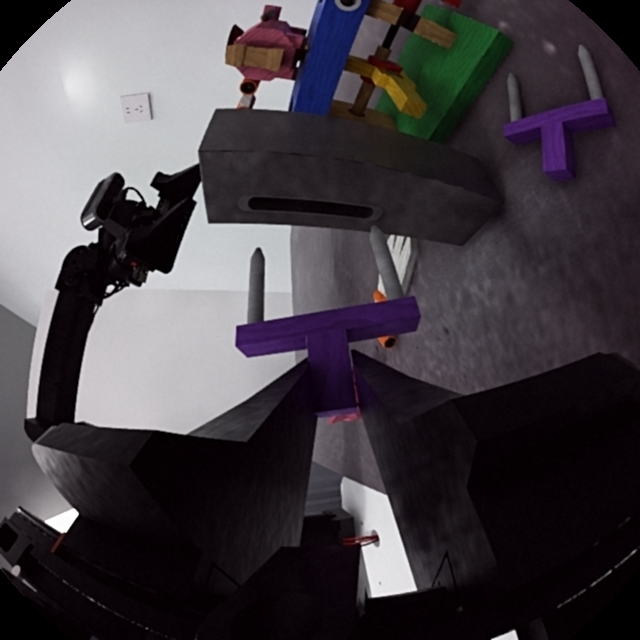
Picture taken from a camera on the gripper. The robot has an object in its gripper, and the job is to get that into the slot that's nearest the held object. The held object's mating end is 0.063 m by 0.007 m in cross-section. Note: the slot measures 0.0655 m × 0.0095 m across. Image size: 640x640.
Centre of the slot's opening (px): (313, 207)
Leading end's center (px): (315, 236)
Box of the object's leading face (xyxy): [253, 224, 377, 251]
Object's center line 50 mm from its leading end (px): (327, 332)
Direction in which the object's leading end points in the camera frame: [-0.10, -0.87, 0.48]

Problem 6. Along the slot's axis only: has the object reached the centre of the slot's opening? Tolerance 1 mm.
No
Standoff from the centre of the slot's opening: 19.2 mm
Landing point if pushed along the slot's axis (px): (312, 208)

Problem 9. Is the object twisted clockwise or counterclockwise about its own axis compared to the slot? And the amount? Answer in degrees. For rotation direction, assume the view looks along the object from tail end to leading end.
Counterclockwise, 20.7 degrees

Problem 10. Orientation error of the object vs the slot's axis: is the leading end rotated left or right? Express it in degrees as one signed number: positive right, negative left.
-1.3

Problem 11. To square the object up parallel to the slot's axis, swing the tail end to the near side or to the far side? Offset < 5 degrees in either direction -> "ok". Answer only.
Far side
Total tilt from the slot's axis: 7.9 degrees
